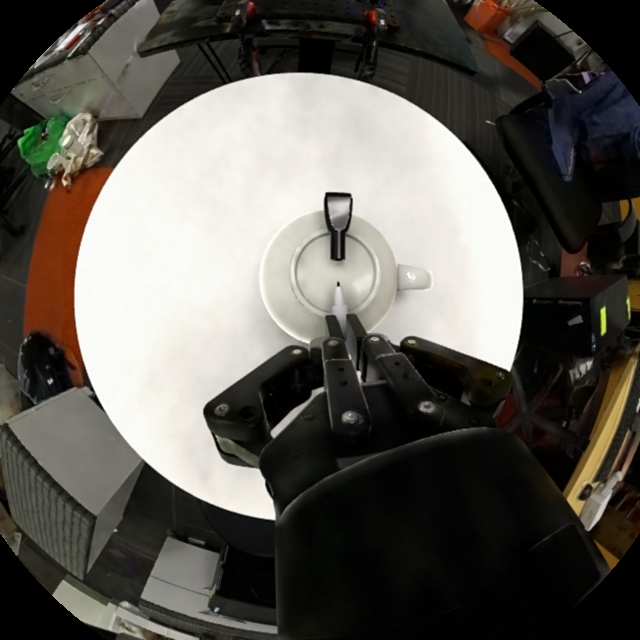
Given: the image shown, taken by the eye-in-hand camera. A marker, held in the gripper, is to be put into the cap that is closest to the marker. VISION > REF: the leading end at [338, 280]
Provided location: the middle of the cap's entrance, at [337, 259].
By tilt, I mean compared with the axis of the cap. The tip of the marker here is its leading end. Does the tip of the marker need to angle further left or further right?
Further right
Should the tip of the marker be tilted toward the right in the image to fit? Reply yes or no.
yes
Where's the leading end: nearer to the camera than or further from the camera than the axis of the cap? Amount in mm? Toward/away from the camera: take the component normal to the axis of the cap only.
Can't tell exactly from this view: probably between 7.0 mm nearer and 13.0 mm further. I'd look again from closer, or from another side.
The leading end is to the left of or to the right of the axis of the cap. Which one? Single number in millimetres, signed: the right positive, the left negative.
0.3
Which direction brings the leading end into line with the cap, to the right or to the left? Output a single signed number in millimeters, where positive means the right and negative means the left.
-0.3
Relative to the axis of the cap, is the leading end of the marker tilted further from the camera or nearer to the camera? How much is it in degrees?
nearer, 4 degrees
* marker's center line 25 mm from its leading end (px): [340, 318]
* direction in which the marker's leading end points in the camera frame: [-0.06, -0.99, -0.14]
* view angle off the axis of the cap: 82 degrees
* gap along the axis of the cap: 13.9 mm
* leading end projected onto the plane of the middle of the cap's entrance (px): [338, 259]
